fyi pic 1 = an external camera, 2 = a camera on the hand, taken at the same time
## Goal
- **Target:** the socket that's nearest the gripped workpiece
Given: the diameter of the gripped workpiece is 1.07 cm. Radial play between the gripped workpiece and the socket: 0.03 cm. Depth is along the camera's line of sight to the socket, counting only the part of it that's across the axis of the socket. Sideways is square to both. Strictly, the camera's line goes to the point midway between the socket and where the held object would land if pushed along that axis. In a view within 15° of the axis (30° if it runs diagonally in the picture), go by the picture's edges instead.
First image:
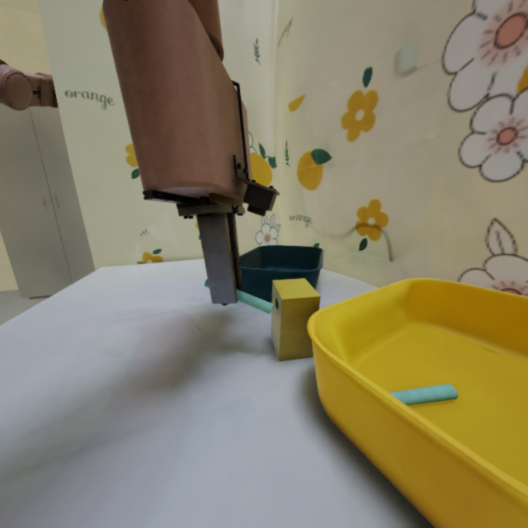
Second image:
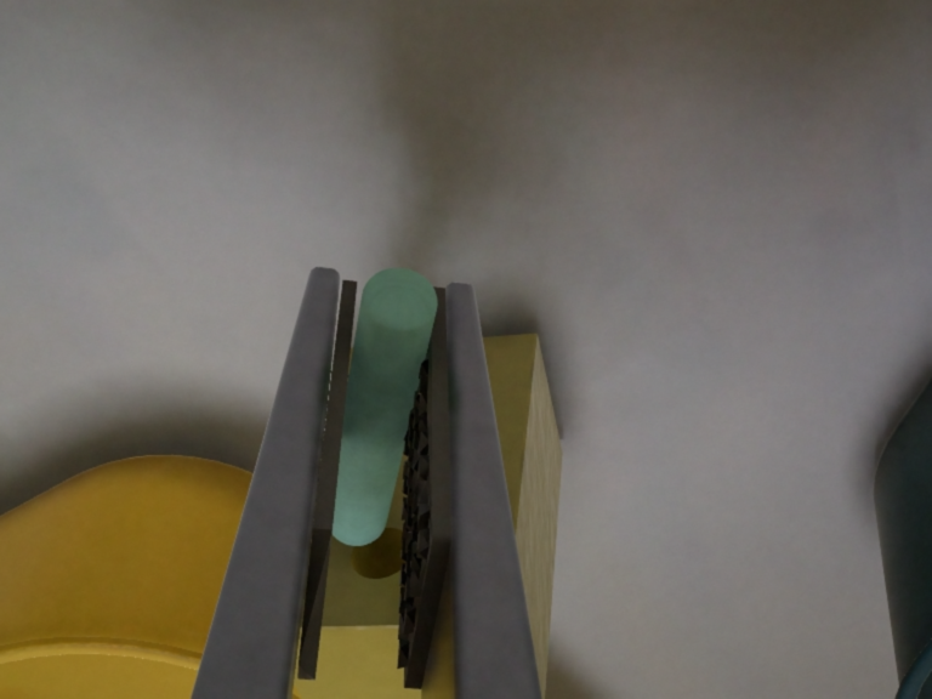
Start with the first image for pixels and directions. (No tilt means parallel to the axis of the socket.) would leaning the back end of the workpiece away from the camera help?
no
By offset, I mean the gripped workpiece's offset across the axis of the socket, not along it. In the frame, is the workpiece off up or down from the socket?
down
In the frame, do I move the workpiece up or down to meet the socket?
up
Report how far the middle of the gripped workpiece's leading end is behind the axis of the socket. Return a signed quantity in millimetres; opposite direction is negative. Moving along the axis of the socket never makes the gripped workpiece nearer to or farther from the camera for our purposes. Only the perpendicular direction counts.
-1
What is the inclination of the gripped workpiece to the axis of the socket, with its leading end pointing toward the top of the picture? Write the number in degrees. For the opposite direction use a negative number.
-26.7
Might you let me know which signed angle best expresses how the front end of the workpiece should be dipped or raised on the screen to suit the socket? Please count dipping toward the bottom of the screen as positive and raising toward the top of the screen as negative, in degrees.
-26.7°
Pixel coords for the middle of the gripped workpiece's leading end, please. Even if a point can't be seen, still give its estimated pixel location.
(271, 309)
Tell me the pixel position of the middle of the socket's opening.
(276, 303)
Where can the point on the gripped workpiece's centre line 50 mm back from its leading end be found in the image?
(226, 290)
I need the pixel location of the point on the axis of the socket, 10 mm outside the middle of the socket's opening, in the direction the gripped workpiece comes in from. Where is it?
(267, 304)
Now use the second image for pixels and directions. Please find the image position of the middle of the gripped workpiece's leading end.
(356, 517)
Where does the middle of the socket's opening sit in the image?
(381, 552)
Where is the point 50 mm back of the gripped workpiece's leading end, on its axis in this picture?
(382, 386)
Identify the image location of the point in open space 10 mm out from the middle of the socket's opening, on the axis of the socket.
(367, 516)
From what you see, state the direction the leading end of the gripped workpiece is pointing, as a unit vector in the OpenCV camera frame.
[-0.16, 0.49, 0.86]
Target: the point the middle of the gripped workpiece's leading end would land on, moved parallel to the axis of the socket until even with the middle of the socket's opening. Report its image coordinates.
(364, 538)
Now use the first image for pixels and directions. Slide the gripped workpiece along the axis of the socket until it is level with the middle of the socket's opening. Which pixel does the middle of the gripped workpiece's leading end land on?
(277, 308)
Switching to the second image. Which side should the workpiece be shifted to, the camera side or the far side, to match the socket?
The camera side, 5 mm.
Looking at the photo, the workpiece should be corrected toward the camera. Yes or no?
Yes
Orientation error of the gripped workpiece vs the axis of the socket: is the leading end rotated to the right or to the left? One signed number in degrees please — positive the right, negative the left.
-11.7
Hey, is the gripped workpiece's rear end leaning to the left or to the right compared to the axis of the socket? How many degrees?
right, 11.7°
